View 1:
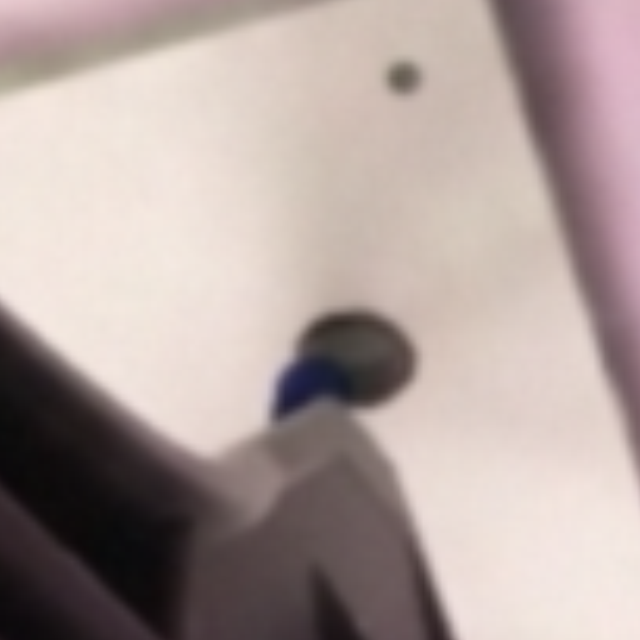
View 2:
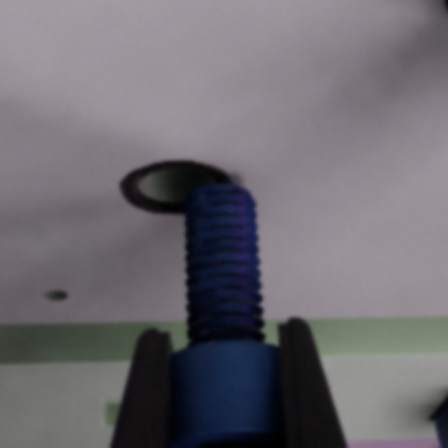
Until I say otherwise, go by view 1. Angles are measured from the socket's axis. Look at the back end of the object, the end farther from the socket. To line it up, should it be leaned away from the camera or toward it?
Away
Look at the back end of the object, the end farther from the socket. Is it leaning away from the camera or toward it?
Toward it
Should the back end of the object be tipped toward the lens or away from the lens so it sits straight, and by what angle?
Away from the lens, 3°
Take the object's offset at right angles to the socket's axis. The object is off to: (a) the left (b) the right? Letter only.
a
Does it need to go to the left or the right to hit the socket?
right
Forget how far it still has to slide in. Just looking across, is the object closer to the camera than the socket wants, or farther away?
farther away
